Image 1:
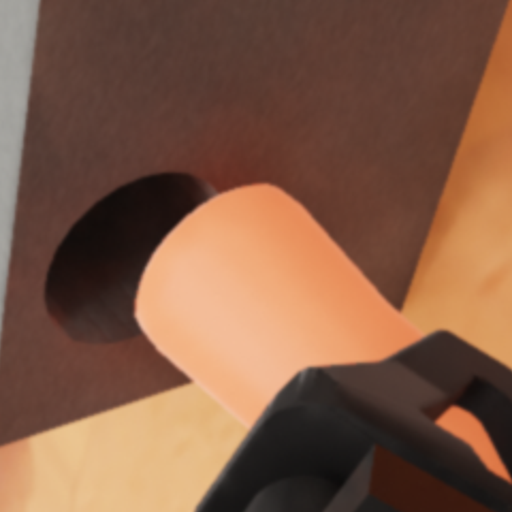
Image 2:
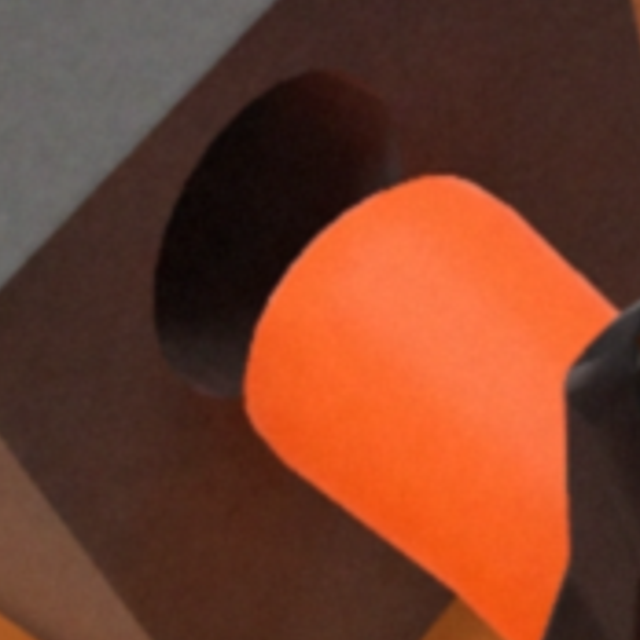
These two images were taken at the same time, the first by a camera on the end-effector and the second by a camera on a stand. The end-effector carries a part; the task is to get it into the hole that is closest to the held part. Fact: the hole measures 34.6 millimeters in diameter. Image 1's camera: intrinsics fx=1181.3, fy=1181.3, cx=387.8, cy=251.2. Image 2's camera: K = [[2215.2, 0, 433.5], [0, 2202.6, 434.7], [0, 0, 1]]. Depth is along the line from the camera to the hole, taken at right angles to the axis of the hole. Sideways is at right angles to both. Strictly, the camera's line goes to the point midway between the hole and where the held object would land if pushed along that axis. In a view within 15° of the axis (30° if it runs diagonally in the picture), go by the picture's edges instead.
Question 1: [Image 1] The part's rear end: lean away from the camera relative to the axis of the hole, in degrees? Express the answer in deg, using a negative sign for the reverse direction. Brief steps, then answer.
Leading end at [205, 252]
20 mm back along its center line: [283, 329]
If it were straight, that would be at [275, 321]
The difference has a component of 13.7 px away from the camera
At about 3.36 px/mm, that's 13.7 / 3.36 = 4.1 mm
Its rear end leans asin(4.1 / 20) = 12° that way, so its leading end points toward the camera
Answer: 12
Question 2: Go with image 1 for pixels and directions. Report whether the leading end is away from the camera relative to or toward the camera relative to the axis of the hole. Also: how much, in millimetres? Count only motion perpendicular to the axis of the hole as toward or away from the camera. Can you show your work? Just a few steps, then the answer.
Image 1: leading end at [205, 252], hole at [139, 260]
Image 2: leading end at [355, 299], hole at [283, 237]
Let g be the gap along the axis, d the offset away from image 1's camera, and s the offset to the right in image 1
s ≈ 8.9 mm
In image 1 it looks 6.4 mm out along the axis: 0.77 g + 0.64 d - 0.02 s = 6.4
In image 2 it looks 2.1 mm across the axis (down is positive): 0.95 d - 0.32 s = 2.1
Solving: g = 4.2 mm, d = 5.2 mm
Answer: 5.2 mm away
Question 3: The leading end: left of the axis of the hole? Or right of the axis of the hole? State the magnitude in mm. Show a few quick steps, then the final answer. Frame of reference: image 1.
Leading end at [205, 252], hole at [139, 260]
Gap along the axis ≈ 4.1 mm
Pushed straight in, it lands at [192, 238]
Its miss has a component of 53.1 px right
Scale that way ≈ 5.94 px/mm
Offset = 53.1 / 5.94 = 8.9 mm
Answer: 8.9 mm right
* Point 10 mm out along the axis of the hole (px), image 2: [358, 277]
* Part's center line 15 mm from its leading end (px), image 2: [456, 386]
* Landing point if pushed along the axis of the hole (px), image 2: [325, 283]
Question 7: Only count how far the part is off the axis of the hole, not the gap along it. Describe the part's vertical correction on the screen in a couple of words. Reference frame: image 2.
Move it up
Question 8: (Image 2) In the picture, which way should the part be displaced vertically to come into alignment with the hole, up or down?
Up
